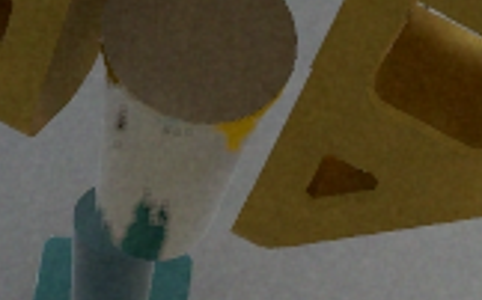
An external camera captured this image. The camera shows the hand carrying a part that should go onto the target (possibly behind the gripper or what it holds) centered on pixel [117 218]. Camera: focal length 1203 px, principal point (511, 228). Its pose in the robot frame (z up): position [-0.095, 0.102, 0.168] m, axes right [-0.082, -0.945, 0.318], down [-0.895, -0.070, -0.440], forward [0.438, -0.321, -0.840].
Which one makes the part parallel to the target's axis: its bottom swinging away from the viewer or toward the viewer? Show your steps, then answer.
If it were straight, the part would be seen about 27° from end-on
It's seen about 18° from end-on
Its top leans 27 - 18 = 9° toward the viewer, so its bottom points away from the viewer
Answer: Toward
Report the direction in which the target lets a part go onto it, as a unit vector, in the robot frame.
[0.00, 0.00, -1.00]
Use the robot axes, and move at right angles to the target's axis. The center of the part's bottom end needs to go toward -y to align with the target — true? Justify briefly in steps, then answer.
Move to the right ≈ -3.8 mm, along [-0.05, -1.00, 0.00]
Move away from the viewer ≈ -0.6 mm, along [1.00, -0.05, 0.00]
y: -3.8 × -1.0 + -0.6 × -0.05 = 3.8 mm
Answer: No
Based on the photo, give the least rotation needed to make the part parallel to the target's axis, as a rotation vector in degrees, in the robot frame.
[-1, 10, 0]
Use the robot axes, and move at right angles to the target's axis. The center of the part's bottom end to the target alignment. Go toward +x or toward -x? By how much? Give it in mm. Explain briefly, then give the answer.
Move to the right ≈ -3.8 mm, along [-0.05, -1.00, 0.00]
Move away from the viewer ≈ -0.6 mm, along [1.00, -0.05, 0.00]
x: -3.8 × -0.05 + -0.6 × 1.0 = -0.4 mm
Answer: -x, 0.4 mm
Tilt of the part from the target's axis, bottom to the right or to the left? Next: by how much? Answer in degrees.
Left, 2 degrees
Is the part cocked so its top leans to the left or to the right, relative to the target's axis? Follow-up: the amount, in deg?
Right, 2 degrees
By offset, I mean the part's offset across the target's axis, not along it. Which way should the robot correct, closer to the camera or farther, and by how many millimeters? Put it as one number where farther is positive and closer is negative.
-0.6 mm
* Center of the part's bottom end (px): (155, 206)
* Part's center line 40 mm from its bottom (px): (195, 59)
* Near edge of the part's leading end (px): (148, 260)
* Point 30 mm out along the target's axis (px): (131, 69)
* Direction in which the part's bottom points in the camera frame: [-0.35, 0.28, 0.90]
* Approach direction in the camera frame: [-0.32, 0.44, 0.84]
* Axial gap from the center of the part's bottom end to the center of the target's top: 2.9 mm
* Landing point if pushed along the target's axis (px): (153, 217)
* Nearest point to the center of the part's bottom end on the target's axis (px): (118, 206)
